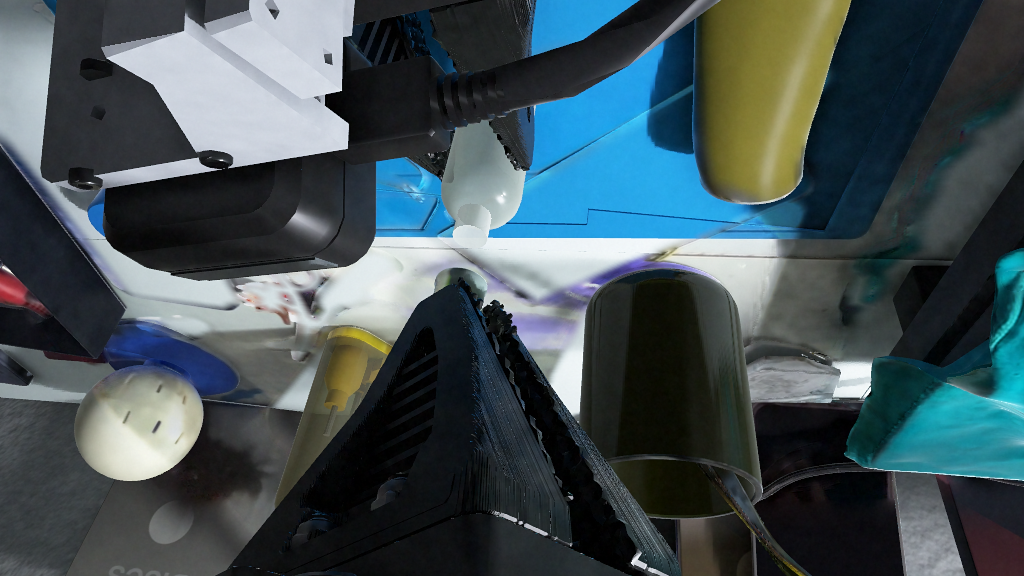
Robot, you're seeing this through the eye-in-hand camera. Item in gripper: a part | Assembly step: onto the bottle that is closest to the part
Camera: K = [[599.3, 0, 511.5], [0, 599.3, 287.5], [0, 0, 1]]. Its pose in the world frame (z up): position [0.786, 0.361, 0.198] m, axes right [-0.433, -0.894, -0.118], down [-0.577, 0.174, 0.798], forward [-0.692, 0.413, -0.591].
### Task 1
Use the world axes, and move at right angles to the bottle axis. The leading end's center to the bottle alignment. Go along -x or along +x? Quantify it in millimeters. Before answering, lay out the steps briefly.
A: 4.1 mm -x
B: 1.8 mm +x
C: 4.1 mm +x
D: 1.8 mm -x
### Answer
Move right ≈ -0.4 mm, along [-0.60, -0.80, 0.00]
Move farther from the camera ≈ 5.4 mm, along [-0.80, 0.60, 0.00]
x: -0.4 × -0.6 + 5.4 × -0.8 = -4.1 mm
So: A
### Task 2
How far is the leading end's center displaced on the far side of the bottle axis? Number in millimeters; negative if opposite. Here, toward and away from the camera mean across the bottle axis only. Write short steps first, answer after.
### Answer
Leading end at (461, 283), bottle at (469, 237)
Gap along the axis ≈ 21.9 mm
Pushed straight on, it lands at (473, 226)
Its miss has a component of 11.6 px closer to the camera
Scale that way ≈ 2.15 px/mm
Offset = 11.6 / 2.15 = 5.4 mm
So: -5.4
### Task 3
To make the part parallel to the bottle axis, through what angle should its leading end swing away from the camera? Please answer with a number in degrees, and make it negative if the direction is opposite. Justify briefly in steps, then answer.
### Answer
Leading end at (461, 283)
10 mm back along its center line: (455, 313)
If it were straight, that would be at (455, 313)
The difference has a component of 0.0 px farther from the camera
At about 2.02 px/mm, that's 0.0 / 2.02 = 0.0 mm
Its back end leans asin(0.0 / 10) = 0° that way
So: 0
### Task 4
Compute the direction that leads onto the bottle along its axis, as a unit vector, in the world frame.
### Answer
[0.00, 0.00, -1.00]
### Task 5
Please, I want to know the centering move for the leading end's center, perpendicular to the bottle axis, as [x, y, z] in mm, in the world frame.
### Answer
[-4.1, 3.6, 0.0]
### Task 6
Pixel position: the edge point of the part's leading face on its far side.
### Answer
(458, 298)
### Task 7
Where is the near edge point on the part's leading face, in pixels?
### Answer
(464, 268)
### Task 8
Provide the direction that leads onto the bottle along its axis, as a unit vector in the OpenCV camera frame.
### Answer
[0.12, -0.80, 0.59]
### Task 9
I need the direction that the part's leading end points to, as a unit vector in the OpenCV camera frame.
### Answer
[0.12, -0.80, 0.59]
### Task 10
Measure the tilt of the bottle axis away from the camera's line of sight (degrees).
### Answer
50
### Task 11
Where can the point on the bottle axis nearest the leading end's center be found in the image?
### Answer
(457, 294)
